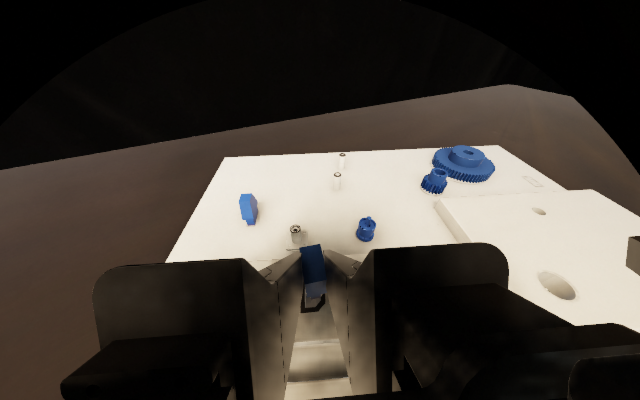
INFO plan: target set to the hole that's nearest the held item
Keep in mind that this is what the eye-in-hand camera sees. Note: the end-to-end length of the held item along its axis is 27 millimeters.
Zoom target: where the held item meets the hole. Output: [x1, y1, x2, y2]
[250, 220, 350, 320]
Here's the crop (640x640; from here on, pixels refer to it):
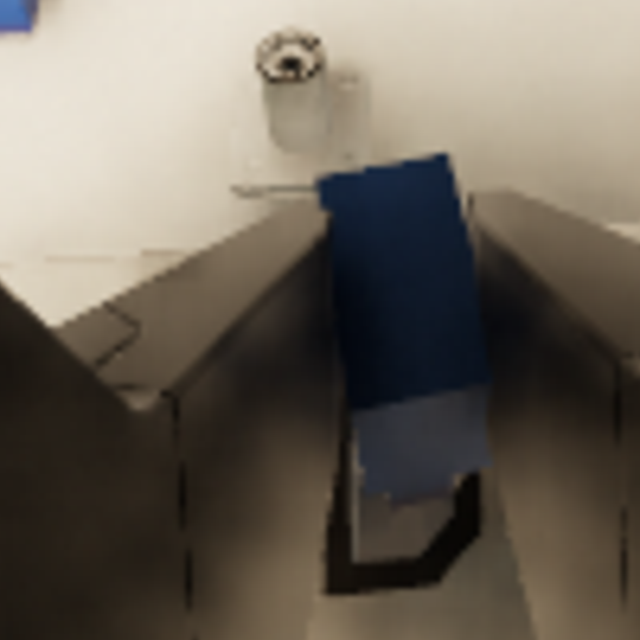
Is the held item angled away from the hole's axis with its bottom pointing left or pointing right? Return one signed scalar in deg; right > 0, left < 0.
0
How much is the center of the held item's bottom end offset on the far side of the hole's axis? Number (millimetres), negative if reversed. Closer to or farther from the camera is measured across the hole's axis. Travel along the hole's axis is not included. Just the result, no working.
2
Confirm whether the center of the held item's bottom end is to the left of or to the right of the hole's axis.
Right
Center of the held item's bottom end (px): [416, 411]
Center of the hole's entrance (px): [400, 456]
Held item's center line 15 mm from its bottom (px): [409, 339]
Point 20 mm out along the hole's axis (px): [390, 369]
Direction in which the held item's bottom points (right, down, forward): [0.02, 0.73, 0.68]
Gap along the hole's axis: 6 mm
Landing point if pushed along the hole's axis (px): [418, 437]
